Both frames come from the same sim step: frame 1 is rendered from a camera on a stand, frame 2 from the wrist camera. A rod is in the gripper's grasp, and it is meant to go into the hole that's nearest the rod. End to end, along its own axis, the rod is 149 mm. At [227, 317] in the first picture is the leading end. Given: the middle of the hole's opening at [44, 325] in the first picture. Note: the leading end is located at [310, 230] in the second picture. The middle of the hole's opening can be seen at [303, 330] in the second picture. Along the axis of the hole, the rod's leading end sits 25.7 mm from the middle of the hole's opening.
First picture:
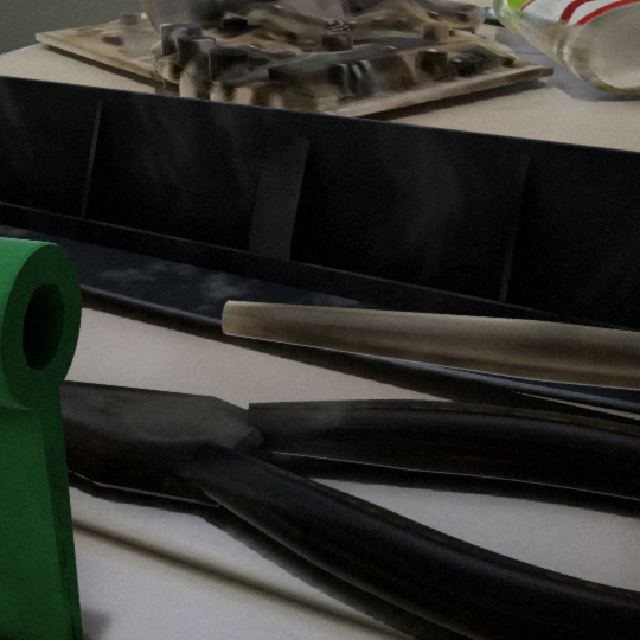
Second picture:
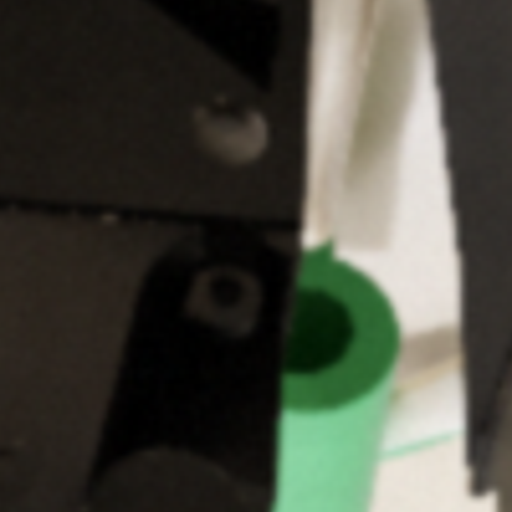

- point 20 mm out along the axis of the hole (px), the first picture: [184, 344]
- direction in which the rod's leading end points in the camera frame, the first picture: [-0.93, -0.06, 0.36]
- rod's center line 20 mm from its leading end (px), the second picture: [327, 113]
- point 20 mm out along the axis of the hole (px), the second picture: [314, 229]
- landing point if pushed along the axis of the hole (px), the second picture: [297, 361]
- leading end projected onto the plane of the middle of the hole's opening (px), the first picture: [43, 295]

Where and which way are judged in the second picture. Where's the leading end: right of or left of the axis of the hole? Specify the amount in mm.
0.3 mm left

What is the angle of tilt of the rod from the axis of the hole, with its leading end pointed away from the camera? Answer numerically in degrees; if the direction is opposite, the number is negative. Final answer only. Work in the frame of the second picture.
1

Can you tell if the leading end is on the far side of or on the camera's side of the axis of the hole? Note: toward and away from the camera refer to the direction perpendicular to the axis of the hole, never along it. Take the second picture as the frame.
camera's side

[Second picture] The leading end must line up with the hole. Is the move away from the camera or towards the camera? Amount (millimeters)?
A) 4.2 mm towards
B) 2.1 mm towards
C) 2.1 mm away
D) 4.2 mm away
D
